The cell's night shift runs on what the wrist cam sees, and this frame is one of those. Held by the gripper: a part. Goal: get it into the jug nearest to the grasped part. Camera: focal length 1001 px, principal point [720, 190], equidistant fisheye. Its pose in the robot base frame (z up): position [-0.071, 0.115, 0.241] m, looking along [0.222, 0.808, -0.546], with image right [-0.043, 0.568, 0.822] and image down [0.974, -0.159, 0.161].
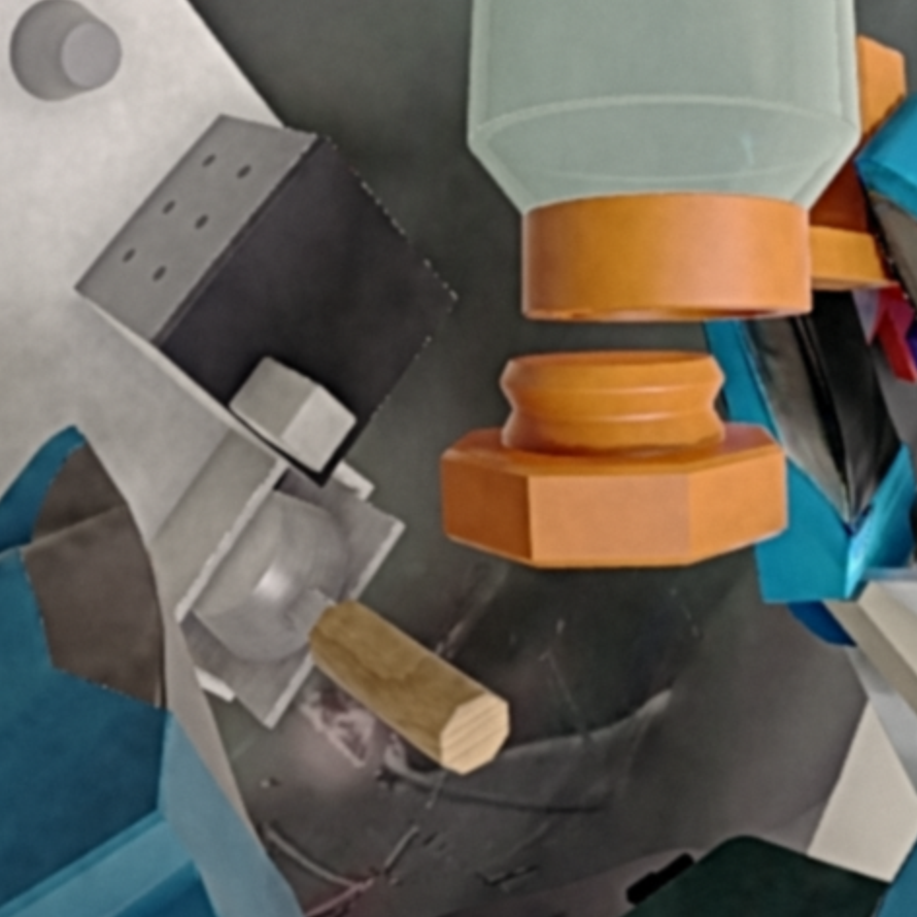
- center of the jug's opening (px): [667, 315]
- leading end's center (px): [611, 358]
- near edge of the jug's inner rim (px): [670, 309]
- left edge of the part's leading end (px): [505, 359]
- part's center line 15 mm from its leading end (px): [614, 467]
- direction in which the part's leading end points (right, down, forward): [-0.03, -0.99, 0.10]
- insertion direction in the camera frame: [-0.02, -0.99, 0.17]
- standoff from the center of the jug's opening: 6.0 mm
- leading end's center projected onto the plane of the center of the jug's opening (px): [610, 314]
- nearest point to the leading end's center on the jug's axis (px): [668, 357]
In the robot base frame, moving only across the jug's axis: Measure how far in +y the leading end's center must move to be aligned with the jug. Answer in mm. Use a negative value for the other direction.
7.9
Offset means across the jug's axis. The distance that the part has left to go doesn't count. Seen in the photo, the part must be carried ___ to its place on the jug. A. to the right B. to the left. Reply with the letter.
A
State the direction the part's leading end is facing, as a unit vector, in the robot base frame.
[-0.95, 0.22, -0.23]
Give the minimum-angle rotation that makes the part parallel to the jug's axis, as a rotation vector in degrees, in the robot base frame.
[0, -2, -3]
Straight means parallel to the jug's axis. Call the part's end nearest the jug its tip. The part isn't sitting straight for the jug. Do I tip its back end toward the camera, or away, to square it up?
Toward
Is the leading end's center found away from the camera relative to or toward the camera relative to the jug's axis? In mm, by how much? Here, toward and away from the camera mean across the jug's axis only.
Hard to tell from this view: somewhere between 21.0 mm toward and 1.0 mm away. A closer look or another angle would help.
